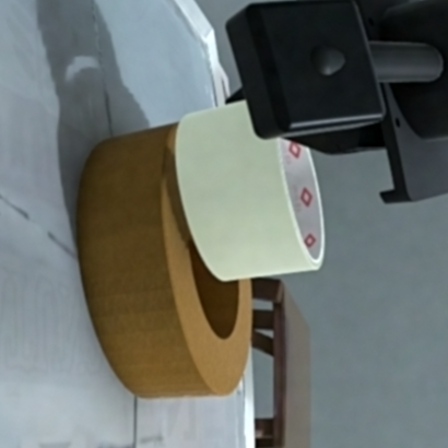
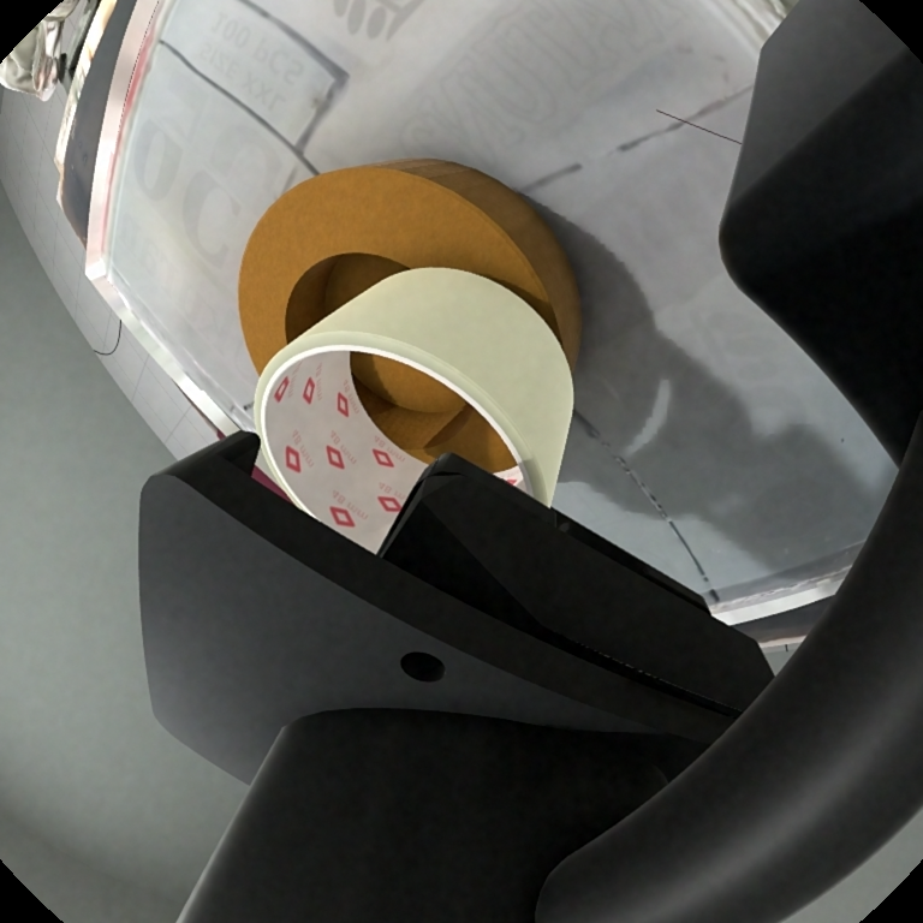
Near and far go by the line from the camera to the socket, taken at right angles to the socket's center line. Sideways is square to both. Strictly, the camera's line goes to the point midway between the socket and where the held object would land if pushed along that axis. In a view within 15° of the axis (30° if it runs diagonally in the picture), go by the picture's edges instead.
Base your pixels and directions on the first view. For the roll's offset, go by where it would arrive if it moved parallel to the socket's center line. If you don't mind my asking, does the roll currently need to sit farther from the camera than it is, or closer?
farther
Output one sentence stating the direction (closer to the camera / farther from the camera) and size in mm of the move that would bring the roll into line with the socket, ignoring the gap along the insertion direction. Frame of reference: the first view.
Move it 15.5 mm farther from the camera.
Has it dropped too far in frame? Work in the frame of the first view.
No
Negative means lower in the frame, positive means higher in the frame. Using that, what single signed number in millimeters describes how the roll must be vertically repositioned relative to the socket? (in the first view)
-30.9 mm
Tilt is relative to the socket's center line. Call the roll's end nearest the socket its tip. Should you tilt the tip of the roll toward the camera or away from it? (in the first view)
toward
